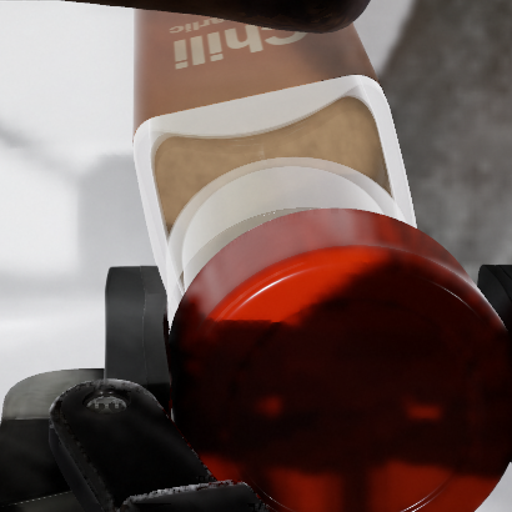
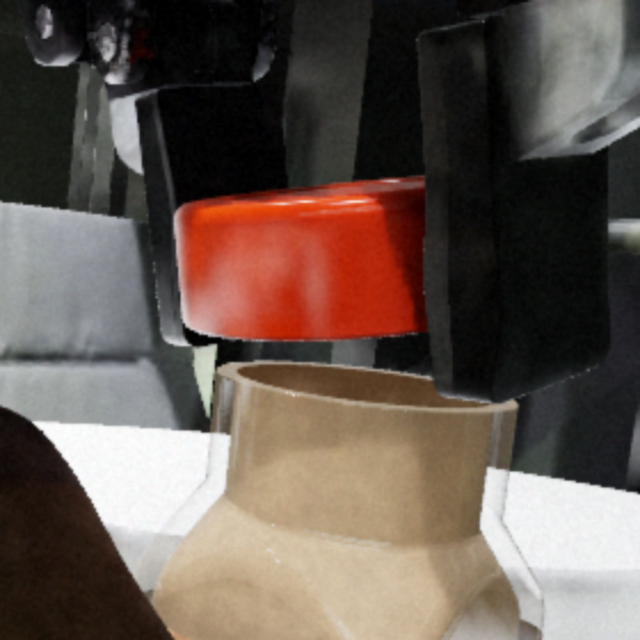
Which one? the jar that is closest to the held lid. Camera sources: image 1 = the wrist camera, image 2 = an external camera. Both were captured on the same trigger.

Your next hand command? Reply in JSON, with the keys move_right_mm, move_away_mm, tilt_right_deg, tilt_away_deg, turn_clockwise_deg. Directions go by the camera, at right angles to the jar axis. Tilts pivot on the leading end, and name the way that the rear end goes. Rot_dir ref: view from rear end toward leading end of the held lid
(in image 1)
{"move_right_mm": -2.5, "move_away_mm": 0.3, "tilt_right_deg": -5, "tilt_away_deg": 11, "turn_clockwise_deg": 0}
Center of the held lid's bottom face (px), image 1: (327, 358)
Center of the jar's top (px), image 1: (300, 319)
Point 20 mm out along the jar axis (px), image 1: (320, 415)
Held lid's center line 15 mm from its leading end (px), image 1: (351, 414)
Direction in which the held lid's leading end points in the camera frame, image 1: [0.02, -0.19, 0.98]
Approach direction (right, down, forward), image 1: [0.05, -0.39, 0.92]
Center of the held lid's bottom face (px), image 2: (353, 306)
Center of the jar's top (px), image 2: (362, 382)
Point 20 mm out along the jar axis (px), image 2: (380, 227)
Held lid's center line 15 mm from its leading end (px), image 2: (345, 189)
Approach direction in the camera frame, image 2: [-0.09, 0.99, 0.11]
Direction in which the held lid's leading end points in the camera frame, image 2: [0.10, 0.98, 0.19]
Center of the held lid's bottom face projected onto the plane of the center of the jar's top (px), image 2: (345, 379)
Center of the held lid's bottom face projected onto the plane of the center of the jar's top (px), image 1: (317, 315)
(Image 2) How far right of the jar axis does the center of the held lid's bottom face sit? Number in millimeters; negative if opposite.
-2.3
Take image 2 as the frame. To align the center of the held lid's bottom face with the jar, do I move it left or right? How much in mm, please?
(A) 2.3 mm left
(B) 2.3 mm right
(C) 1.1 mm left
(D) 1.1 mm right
B
